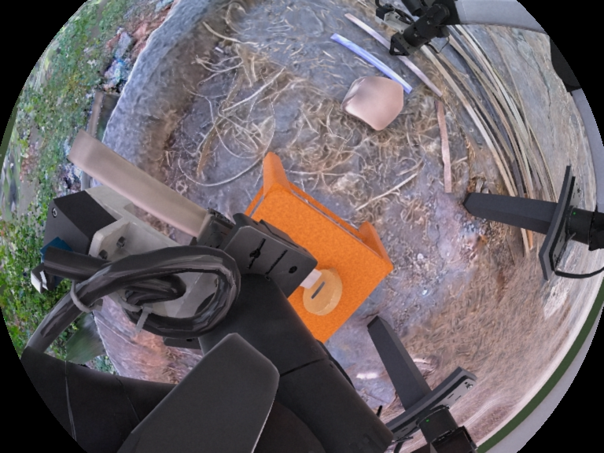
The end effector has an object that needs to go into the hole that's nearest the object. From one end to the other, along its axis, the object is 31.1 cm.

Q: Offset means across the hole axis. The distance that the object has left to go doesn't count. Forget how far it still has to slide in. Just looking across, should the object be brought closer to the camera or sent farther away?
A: farther away

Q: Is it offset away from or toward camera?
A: Toward

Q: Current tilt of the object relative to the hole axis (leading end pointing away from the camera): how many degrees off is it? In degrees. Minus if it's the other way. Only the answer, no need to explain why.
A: 9

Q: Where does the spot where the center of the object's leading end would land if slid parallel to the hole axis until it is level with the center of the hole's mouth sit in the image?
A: (323, 284)

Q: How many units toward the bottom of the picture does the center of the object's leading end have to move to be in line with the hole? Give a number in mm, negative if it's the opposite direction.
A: 11

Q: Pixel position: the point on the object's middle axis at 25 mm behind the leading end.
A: (302, 275)

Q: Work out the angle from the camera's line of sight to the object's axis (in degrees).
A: 43

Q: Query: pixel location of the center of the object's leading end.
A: (314, 280)

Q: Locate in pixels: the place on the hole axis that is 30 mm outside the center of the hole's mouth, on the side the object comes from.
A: (301, 283)

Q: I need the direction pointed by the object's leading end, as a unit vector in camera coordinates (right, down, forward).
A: [0.66, 0.45, 0.60]

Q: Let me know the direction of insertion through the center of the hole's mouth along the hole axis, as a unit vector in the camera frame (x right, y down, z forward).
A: [0.76, 0.46, 0.46]

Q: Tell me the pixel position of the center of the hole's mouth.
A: (318, 290)
